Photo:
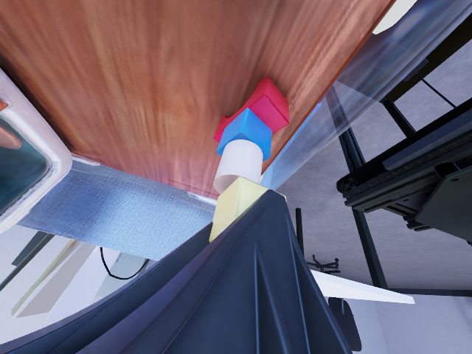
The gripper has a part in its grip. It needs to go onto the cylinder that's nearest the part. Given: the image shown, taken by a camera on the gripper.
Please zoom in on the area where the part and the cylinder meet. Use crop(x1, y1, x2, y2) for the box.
crop(200, 130, 330, 260)
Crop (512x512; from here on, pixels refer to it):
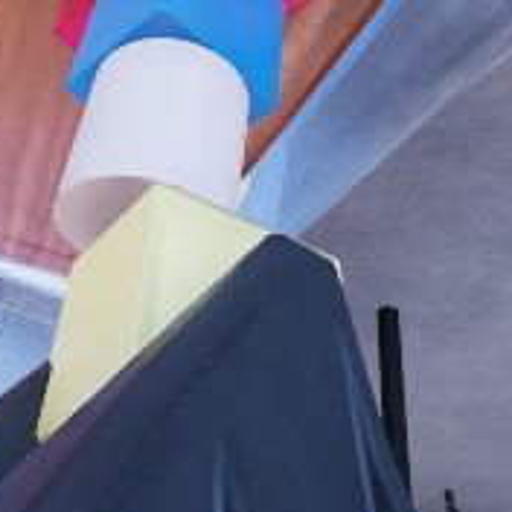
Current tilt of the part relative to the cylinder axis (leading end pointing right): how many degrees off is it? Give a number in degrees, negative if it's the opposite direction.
-3
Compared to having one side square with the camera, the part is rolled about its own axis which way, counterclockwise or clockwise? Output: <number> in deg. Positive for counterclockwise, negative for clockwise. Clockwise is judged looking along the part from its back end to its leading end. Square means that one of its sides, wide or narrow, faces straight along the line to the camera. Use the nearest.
-30
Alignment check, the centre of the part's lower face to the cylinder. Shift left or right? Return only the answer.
Left
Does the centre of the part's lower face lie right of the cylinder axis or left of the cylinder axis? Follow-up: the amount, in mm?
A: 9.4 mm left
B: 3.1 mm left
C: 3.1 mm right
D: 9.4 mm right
D
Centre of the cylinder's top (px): [141, 232]
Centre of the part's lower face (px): [198, 260]
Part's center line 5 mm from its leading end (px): [196, 290]
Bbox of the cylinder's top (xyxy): [51, 175, 233, 278]
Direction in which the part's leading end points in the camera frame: [0.13, -0.79, 0.60]
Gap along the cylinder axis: 3.4 mm
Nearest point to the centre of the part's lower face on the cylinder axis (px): [137, 250]
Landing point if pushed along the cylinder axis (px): [201, 242]
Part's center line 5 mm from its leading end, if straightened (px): [194, 289]
